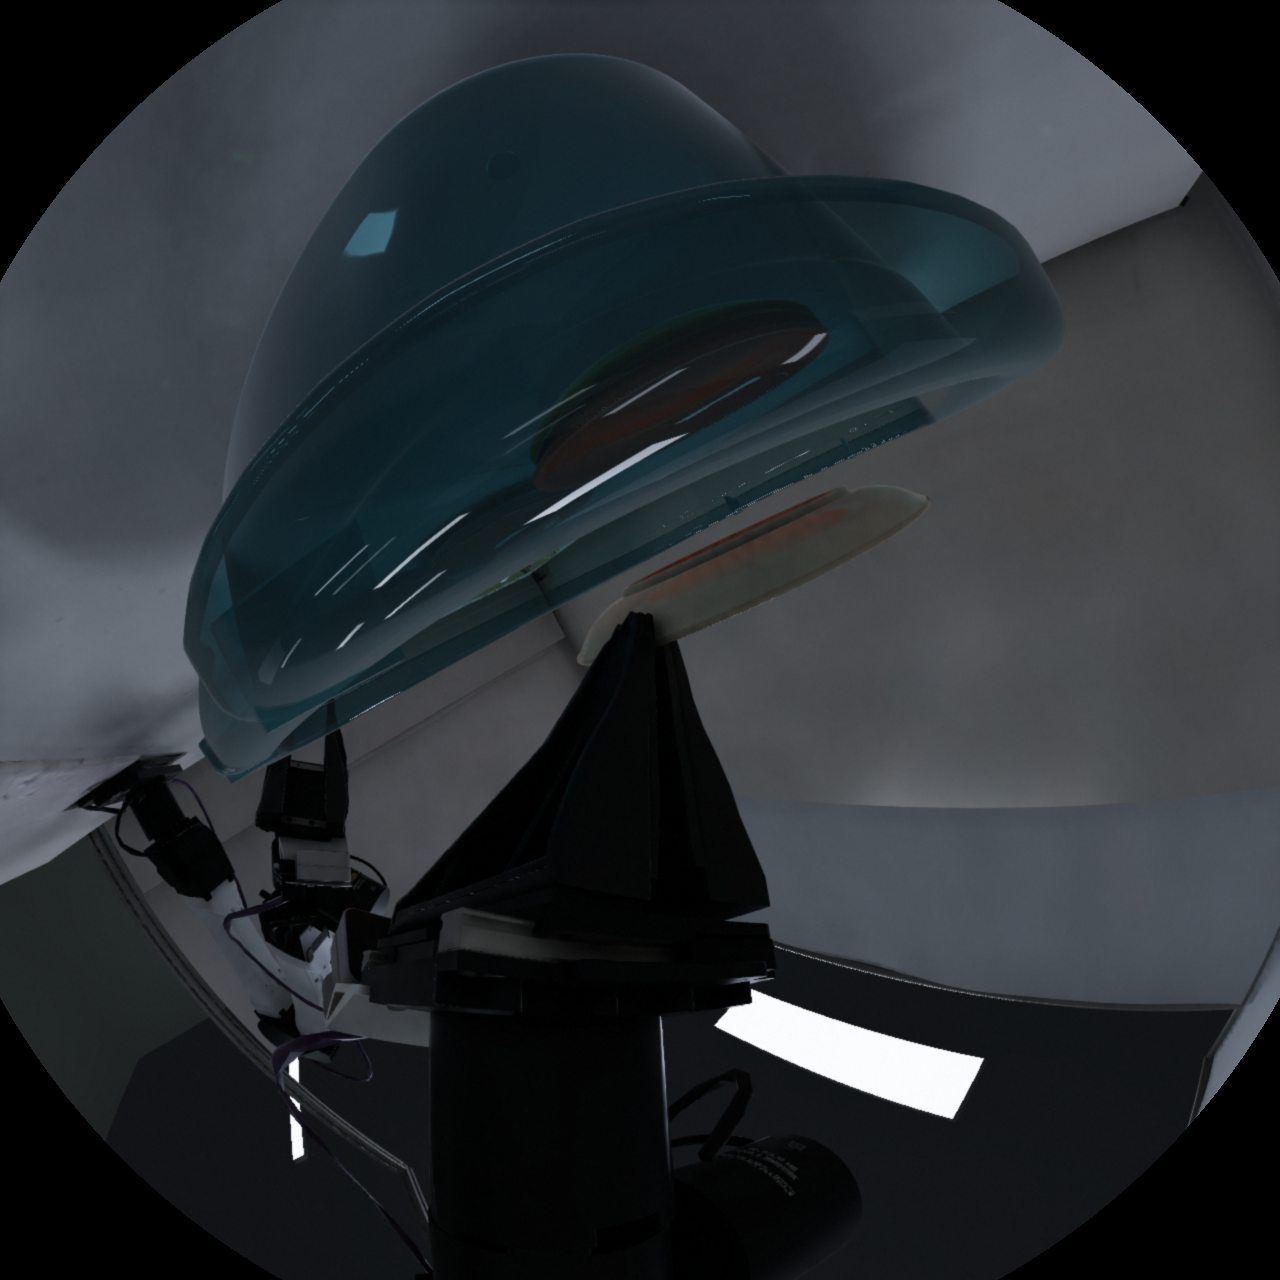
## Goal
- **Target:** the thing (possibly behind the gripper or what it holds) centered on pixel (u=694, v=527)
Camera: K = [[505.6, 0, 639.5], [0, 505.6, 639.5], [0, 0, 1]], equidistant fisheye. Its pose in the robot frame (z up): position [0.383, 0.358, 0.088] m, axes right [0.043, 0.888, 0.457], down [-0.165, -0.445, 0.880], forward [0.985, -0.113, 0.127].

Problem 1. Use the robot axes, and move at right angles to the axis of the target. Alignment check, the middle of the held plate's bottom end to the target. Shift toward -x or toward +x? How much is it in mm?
Unclear from this view: probably between 1.0 mm -x and 20.0 mm +x. A closer look or another angle would help.

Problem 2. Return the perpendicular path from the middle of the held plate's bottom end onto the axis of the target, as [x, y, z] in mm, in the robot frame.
[14.0, -11.0, 0.0]

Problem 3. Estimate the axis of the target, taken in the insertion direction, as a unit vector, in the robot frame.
[0.00, 0.00, -1.00]

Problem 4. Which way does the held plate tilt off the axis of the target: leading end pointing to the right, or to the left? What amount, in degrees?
1 degree right

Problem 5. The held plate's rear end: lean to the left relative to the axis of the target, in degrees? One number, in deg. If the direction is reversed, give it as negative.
1

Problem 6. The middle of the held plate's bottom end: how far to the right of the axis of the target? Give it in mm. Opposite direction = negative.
12.5

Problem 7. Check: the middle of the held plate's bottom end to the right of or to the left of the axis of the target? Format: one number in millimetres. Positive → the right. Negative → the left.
12.5

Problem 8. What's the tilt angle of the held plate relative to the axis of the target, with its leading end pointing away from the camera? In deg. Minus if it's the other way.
1

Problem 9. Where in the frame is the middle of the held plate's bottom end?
(732, 535)

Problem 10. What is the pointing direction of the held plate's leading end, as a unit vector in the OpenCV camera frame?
[-0.44, -0.89, -0.12]

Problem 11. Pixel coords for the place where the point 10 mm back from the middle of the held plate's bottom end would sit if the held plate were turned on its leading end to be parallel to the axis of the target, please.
(744, 558)

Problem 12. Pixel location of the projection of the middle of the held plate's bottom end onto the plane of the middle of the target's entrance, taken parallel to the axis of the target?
(721, 513)

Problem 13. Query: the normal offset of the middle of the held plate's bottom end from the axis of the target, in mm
17.7

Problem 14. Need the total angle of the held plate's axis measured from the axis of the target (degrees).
1
